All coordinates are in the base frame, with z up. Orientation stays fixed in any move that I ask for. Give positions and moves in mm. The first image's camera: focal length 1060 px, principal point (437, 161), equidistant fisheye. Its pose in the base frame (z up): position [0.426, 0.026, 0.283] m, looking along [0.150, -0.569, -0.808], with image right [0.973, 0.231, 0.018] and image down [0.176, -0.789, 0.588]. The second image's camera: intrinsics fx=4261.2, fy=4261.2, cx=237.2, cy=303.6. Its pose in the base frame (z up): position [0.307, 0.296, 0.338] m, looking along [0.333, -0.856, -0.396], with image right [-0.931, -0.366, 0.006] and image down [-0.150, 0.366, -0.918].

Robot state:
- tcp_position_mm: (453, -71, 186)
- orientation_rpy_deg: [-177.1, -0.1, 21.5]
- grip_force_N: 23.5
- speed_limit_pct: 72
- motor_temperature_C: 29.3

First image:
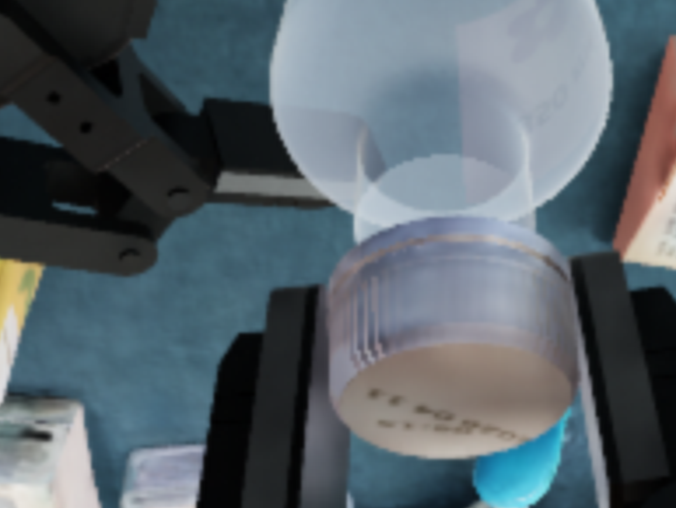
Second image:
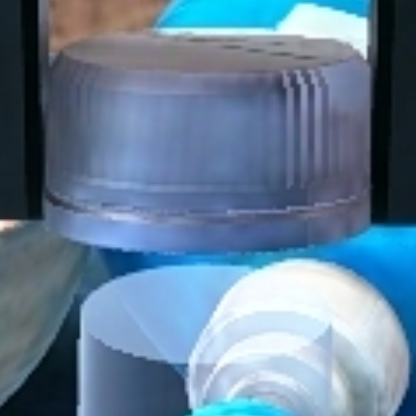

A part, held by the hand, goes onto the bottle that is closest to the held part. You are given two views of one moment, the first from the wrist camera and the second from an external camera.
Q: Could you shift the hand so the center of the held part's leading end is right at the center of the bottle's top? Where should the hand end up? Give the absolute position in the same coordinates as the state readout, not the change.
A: (451, -66, 178)
